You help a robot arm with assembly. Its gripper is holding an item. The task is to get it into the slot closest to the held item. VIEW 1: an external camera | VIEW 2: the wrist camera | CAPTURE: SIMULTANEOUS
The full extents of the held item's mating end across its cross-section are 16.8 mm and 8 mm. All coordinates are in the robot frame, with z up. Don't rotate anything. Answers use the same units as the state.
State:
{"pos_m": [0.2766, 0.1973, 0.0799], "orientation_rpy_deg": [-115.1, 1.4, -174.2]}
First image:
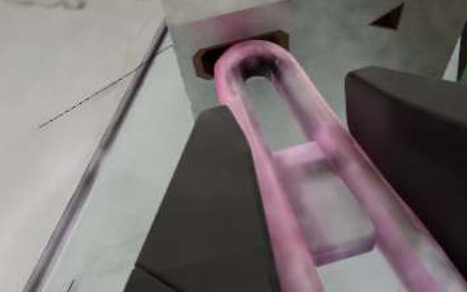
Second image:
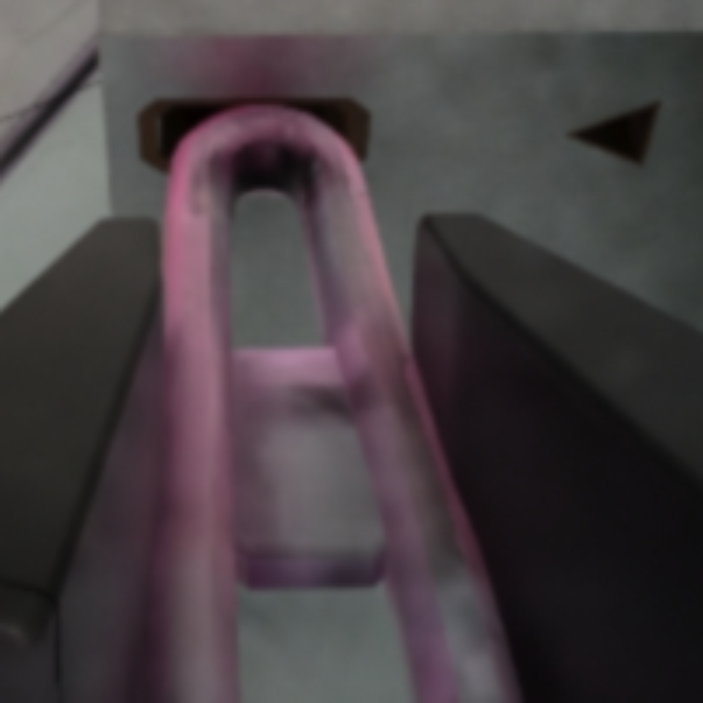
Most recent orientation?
[-115.1, 1.4, -174.2]
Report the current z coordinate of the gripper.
0.0799 m
